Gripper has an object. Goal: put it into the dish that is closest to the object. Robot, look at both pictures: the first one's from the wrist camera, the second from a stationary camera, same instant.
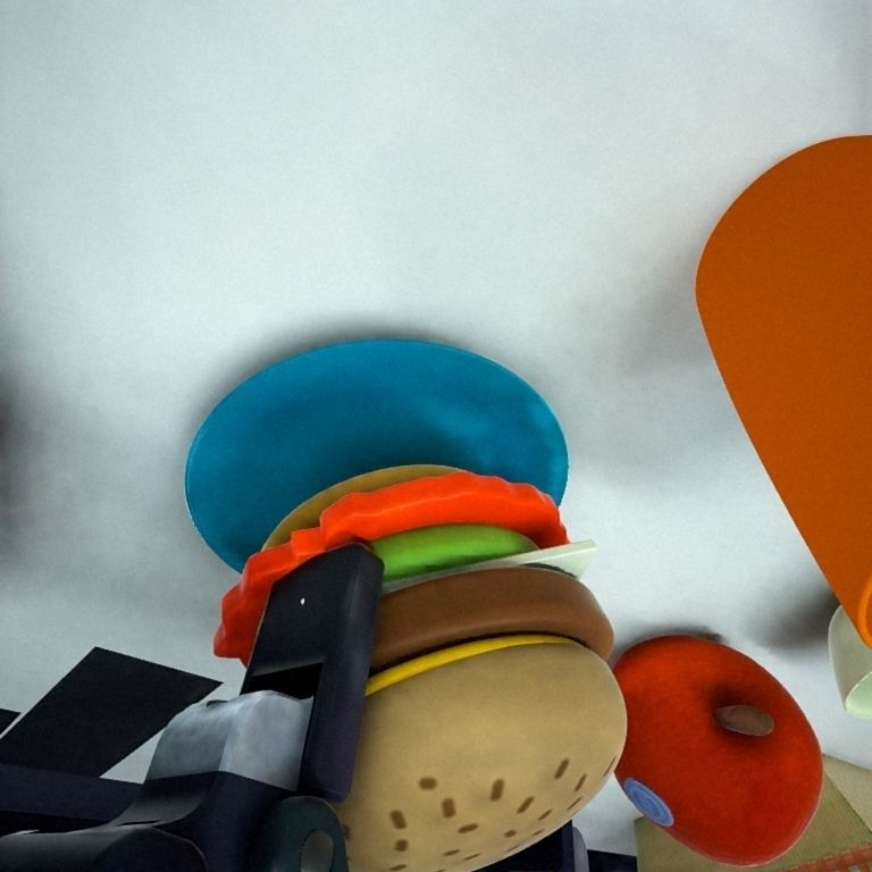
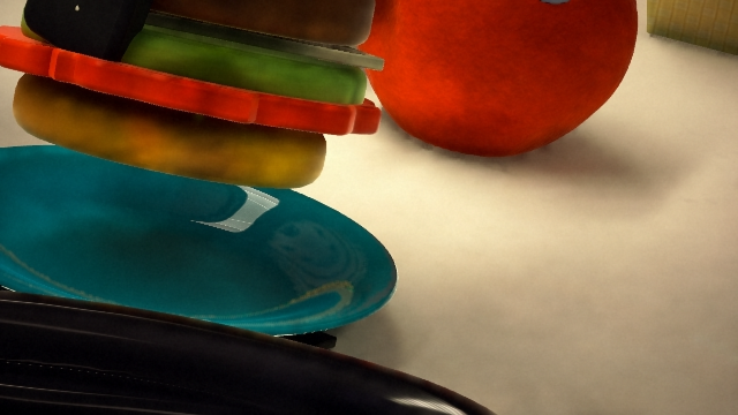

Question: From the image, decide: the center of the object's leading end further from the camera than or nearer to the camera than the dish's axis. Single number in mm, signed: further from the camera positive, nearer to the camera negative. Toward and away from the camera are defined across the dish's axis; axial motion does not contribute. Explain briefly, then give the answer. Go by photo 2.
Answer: Photo 2: leading end at (164, 157), dish at (157, 228)
Photo 1: leading end at (386, 544), dish at (384, 501)
Let g be the gap along the axis, d the offset away from photo 2's camera, and s the offset to the right in photo 2
s ≈ -1.0 mm
In photo 2 it looks 14.1 mm out along the axis: 0.94 g + 0.33 d = 14.1
In photo 1 it looks -0.3 mm across the axis (right is positive): 0.93 d - 0.37 s = -0.3
Solving: g = 15.3 mm, d = -0.7 mm
Final answer: -0.7
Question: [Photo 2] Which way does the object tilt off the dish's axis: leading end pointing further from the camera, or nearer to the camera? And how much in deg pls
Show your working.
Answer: If it were straight, the object would be seen about 73° from end-on
It's seen about 83° from end-on
Its rear end leans 83 - 73 = 10° further from the camera, so its leading end points nearer to the camera
Final answer: 10 deg nearer
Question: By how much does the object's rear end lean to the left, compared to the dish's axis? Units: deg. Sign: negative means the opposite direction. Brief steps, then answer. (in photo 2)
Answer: Leading end at (164, 157)
30 mm back along its center line: (194, 8)
If it were straight, that would be at (191, 11)
The difference has a component of 3.1 px to the right
At about 5.17 px/mm, that's 3.1 / 5.17 = 0.6 mm
Its rear end leans asin(0.6 / 30) = 1° that way, so its leading end points to the left
Final answer: -1
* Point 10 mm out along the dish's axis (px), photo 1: (387, 530)
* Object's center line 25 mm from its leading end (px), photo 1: (412, 639)
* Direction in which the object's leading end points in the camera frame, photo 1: [-0.28, -0.69, 0.67]
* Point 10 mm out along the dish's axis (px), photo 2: (165, 181)
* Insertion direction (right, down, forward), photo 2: [-0.20, 0.93, 0.30]
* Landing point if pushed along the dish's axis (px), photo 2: (151, 229)
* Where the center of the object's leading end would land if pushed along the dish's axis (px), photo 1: (383, 498)
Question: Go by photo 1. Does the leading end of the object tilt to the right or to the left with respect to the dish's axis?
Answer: Left
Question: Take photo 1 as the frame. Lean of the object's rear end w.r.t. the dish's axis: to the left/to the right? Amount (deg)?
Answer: 9 deg right
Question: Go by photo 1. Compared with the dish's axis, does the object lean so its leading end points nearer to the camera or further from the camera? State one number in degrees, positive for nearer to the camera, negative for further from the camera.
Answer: +5
